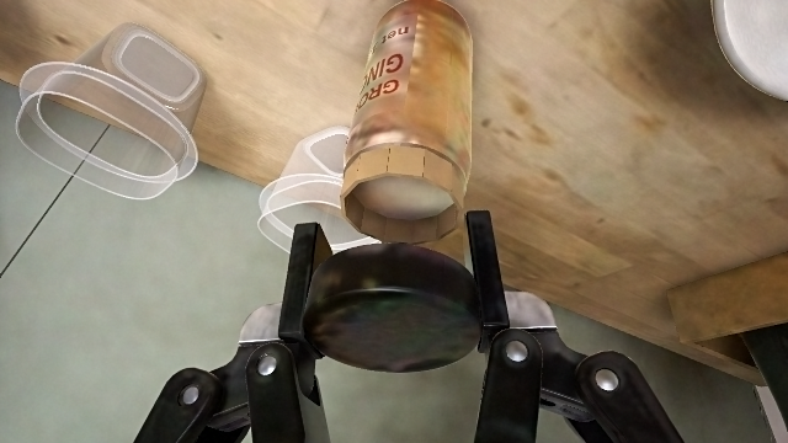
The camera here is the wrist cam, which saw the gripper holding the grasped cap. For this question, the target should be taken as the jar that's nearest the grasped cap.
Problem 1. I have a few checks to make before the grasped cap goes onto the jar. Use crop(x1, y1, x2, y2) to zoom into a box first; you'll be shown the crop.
crop(300, 10, 650, 360)
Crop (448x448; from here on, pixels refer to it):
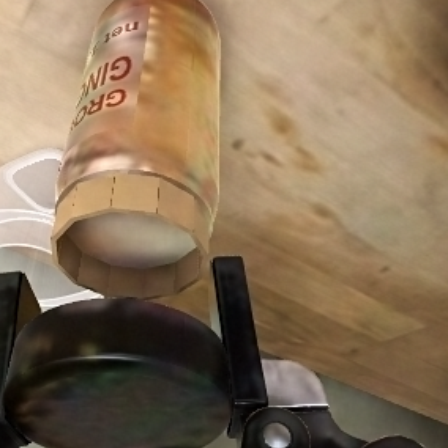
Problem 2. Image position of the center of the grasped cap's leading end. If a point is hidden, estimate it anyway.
(120, 360)
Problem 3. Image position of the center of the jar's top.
(129, 259)
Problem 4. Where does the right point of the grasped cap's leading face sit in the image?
(225, 367)
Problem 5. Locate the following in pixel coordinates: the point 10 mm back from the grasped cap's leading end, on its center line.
(118, 400)
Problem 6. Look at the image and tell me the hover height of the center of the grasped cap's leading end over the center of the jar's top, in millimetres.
31.0
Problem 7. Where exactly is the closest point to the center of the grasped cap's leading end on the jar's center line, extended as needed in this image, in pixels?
(117, 366)
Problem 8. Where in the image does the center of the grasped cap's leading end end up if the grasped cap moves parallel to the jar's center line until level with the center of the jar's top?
(131, 251)
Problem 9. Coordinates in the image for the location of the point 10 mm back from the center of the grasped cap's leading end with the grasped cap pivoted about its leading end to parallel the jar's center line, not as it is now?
(115, 402)
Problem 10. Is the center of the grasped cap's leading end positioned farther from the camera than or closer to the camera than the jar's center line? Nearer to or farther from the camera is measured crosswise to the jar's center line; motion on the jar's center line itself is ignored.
Closer
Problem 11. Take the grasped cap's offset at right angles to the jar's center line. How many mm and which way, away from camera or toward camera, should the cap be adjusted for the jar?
3.8 mm away from the camera.
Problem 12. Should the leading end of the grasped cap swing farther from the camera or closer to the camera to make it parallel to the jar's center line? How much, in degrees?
7° closer
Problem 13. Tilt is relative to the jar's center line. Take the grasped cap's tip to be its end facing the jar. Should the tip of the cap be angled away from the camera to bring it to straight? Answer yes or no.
no
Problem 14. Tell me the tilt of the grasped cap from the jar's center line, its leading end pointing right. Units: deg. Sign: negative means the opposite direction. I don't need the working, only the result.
-3
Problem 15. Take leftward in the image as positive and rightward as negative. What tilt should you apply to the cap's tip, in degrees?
-3°
